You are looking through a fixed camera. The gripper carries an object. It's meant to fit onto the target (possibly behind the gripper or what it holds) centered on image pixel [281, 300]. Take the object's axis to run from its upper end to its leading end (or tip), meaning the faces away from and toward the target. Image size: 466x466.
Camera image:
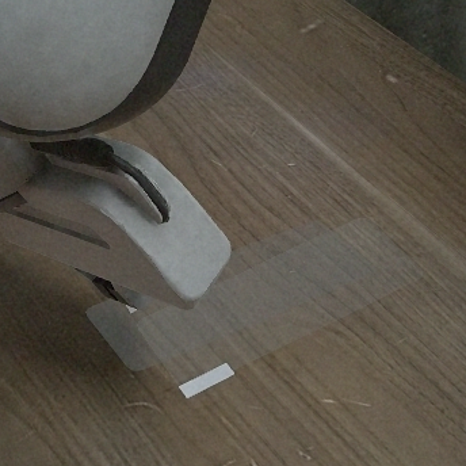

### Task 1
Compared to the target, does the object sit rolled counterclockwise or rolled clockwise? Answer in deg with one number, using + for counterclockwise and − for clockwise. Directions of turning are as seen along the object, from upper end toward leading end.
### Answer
2
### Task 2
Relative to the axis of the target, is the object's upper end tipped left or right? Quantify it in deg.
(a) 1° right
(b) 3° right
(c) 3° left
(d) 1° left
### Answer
b
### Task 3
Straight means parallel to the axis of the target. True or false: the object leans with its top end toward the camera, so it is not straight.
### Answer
False
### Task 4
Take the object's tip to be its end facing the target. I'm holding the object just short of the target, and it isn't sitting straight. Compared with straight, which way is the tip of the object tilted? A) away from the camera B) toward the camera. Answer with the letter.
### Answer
B
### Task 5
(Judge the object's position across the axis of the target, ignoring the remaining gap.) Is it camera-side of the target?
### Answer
Yes.
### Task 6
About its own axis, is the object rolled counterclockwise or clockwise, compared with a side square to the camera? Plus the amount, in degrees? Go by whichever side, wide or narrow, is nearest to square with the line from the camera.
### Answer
Counterclockwise, 29°
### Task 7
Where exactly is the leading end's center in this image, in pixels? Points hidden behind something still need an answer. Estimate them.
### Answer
(232, 291)
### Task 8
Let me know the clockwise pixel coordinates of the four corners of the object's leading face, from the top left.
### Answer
(82, 310), (317, 219), (380, 271), (132, 375)
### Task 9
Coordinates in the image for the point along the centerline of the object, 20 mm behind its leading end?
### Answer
(230, 261)
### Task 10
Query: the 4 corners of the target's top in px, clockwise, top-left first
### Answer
(132, 322), (364, 213), (432, 278), (186, 399)
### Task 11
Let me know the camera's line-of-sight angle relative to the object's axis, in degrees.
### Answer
51°
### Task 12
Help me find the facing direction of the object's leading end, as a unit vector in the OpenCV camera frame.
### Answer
[0.08, 0.79, 0.60]
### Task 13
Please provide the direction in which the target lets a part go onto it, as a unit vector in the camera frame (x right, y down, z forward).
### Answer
[0.14, 0.71, 0.69]
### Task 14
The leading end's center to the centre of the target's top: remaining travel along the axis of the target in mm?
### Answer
13.3 mm
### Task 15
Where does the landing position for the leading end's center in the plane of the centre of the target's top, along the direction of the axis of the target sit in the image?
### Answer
(234, 307)
